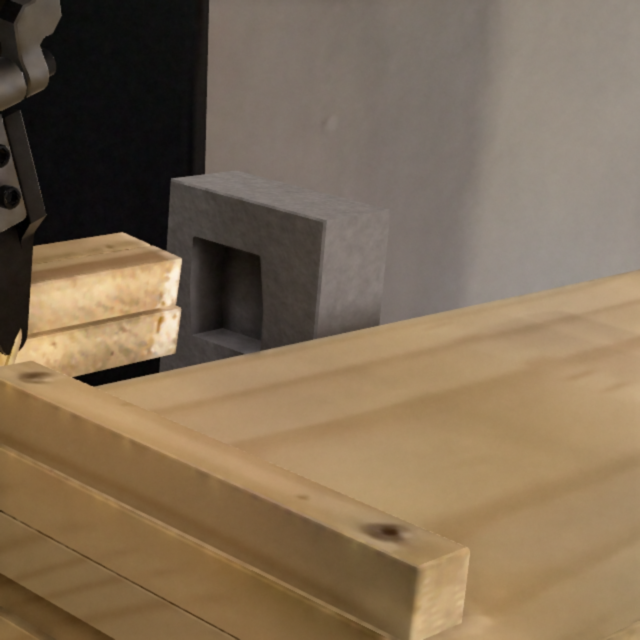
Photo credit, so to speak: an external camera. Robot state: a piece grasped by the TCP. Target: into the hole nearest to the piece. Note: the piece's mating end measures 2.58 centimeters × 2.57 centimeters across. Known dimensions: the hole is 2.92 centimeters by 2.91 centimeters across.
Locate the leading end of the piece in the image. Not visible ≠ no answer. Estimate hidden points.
(150, 291)
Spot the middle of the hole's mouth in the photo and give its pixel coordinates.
(226, 296)
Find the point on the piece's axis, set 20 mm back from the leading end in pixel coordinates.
(93, 302)
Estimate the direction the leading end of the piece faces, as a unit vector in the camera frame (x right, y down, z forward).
[0.65, -0.15, 0.74]
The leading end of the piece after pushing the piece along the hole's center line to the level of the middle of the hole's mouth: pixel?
(234, 275)
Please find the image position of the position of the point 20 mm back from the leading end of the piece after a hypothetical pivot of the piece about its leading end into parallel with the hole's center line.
(93, 302)
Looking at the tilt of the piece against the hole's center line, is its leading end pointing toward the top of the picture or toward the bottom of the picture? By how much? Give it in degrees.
0°
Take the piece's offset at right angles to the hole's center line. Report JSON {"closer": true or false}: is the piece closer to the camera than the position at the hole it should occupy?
{"closer": true}
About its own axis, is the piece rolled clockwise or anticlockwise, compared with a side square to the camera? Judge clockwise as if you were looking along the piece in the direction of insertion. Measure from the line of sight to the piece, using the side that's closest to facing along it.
Clockwise
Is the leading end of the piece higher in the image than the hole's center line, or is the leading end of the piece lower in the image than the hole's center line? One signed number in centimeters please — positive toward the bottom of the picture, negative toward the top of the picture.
-0.54
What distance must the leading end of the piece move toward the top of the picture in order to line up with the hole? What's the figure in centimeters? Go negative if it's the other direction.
-0.54
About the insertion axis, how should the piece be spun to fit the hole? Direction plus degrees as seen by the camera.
CCW 5°
